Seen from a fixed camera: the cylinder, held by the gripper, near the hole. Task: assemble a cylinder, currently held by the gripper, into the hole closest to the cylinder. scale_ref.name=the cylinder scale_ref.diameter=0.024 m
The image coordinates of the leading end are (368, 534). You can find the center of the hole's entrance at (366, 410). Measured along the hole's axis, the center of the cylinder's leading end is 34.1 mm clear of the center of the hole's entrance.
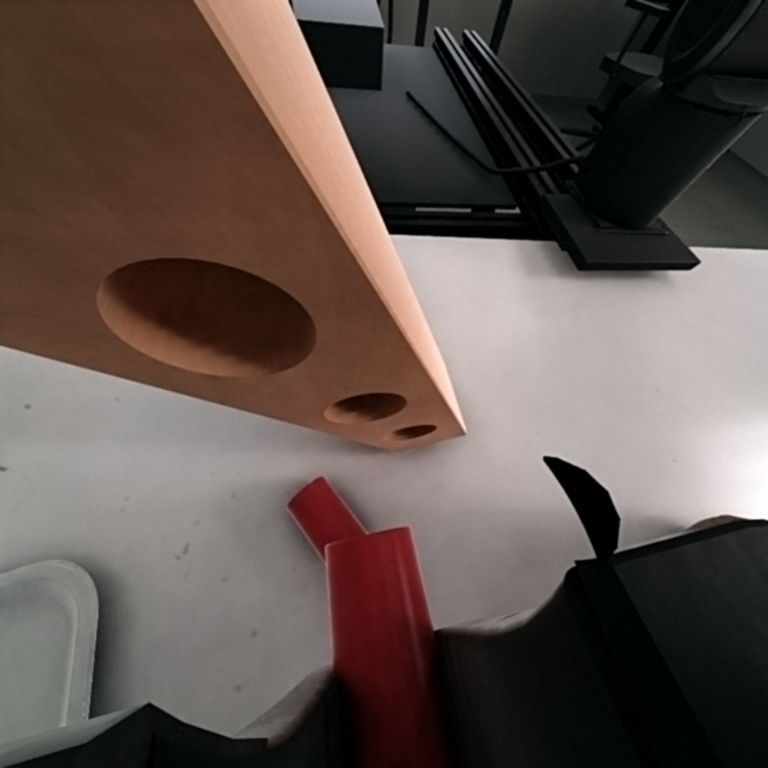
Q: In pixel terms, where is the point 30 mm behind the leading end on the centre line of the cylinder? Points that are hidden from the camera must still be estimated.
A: (391, 693)

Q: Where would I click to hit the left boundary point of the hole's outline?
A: (324, 416)

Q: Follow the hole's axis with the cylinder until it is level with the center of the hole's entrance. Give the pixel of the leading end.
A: (353, 419)

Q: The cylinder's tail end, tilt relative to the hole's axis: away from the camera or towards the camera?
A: towards

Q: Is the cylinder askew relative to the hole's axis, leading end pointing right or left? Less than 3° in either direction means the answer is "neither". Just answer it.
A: neither

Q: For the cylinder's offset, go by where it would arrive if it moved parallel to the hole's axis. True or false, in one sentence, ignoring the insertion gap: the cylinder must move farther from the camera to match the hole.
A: False, it must not move farther from the camera.

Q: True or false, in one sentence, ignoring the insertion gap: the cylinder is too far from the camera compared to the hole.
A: True, it is too far from the camera.
